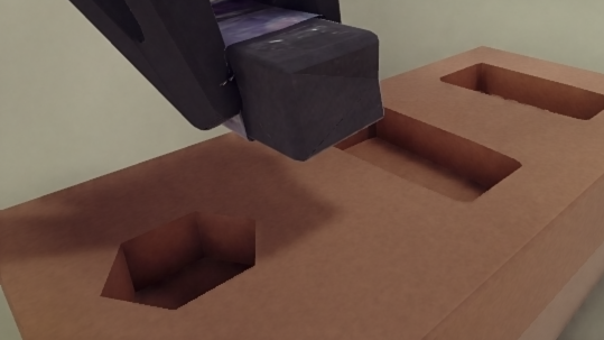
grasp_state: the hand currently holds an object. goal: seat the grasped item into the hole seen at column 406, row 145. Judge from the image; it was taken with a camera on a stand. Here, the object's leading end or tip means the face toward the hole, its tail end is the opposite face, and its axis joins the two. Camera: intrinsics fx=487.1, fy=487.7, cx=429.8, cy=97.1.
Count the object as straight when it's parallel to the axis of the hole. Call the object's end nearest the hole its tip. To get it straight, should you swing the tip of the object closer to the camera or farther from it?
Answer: closer

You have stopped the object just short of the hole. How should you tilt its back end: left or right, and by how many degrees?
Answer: Right, 5.0°

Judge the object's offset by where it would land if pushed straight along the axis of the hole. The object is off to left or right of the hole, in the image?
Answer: Left

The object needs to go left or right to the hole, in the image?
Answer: Right

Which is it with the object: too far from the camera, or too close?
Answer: Too close to the camera, 10.4 mm.

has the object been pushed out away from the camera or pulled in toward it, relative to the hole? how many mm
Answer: pulled in toward the camera, 10.4 mm

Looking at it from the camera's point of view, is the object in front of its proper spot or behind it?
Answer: front
